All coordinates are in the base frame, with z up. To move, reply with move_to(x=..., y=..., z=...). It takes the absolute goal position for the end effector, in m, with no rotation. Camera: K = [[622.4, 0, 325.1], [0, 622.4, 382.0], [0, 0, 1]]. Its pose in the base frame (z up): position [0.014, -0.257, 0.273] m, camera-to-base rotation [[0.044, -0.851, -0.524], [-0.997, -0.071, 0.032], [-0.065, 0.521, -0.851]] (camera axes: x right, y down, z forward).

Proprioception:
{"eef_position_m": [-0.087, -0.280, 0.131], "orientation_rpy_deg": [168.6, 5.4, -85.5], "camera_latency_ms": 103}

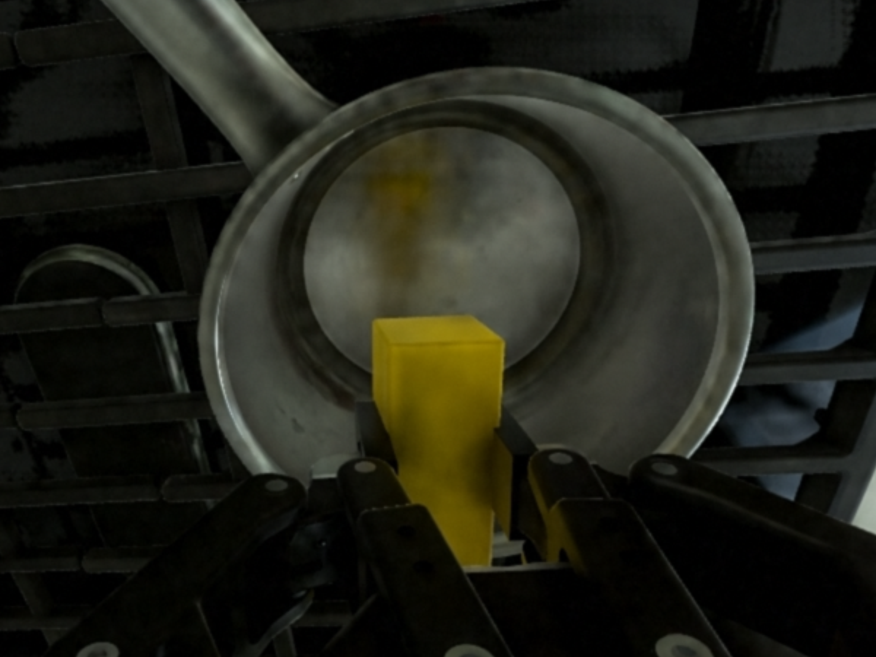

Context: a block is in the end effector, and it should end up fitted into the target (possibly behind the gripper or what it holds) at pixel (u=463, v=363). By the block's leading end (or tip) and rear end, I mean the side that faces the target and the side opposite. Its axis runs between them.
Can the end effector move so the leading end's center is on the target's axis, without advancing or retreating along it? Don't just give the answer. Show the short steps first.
Now at [-0.087, -0.280, 0.131]
Move by [0.021, -0.011, 0.000]
x: -0.087 + 0.021 = -0.066
y: -0.280 - 0.011 = -0.291
z: 0.131 + 0.000 = 0.131
Answer: move_to(x=-0.066, y=-0.291, z=0.131)
